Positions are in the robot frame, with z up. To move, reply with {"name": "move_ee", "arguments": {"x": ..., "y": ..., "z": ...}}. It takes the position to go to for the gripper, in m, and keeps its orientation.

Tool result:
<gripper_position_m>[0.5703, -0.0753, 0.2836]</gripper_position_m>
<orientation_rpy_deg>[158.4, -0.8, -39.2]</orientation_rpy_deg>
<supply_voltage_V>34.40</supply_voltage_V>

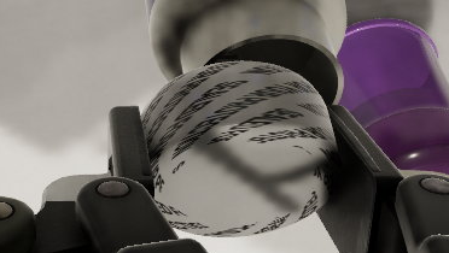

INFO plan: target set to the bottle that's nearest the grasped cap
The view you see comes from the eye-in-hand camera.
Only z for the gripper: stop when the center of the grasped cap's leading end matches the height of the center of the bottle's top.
{"name": "move_ee", "arguments": {"x": 0.5703, "y": -0.0753, "z": 0.2771}}
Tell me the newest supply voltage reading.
34.40 V
